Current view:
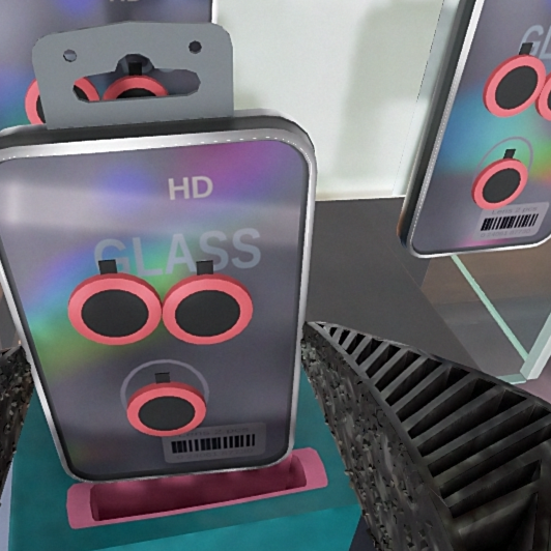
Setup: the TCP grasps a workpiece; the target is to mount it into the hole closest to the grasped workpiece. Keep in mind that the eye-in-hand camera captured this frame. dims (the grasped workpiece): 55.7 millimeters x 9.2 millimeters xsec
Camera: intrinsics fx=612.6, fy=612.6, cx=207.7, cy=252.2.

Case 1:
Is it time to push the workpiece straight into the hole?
Not yet. Tilt the workpiece's tail end 4 deg to the right and 2 deg further from the camera, pivoting on its leading end. Twist it 7 deg anticlockwise, as seen from its tail end. Shift the workpiece 5.2 mm to the right and 1.3 mm further from the camera. Then slide it straight in.
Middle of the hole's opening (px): [200, 486]
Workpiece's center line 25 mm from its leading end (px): [173, 400]
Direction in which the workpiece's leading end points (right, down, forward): [0.04, 0.78, 0.63]
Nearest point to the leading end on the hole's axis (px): [201, 459]
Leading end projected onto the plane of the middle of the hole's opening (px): [180, 490]
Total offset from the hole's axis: 5.4 mm
